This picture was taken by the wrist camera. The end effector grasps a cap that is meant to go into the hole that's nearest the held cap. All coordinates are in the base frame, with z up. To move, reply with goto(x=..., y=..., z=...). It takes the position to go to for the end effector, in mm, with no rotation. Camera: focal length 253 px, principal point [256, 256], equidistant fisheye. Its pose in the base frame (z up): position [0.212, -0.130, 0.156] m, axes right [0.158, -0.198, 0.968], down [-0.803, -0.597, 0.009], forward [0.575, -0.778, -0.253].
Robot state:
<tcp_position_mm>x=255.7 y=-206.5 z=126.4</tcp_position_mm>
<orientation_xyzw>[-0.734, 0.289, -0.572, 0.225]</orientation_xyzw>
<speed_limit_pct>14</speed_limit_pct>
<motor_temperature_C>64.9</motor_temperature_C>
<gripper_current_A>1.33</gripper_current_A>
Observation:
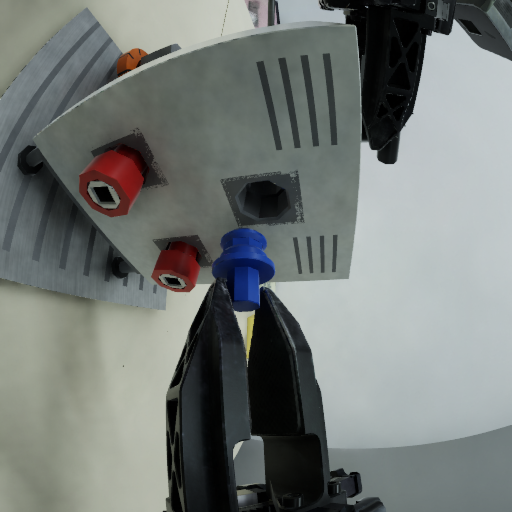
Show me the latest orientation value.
[-0.734, 0.289, -0.572, 0.225]
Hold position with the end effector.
goto(x=255.7, y=-206.5, z=126.4)
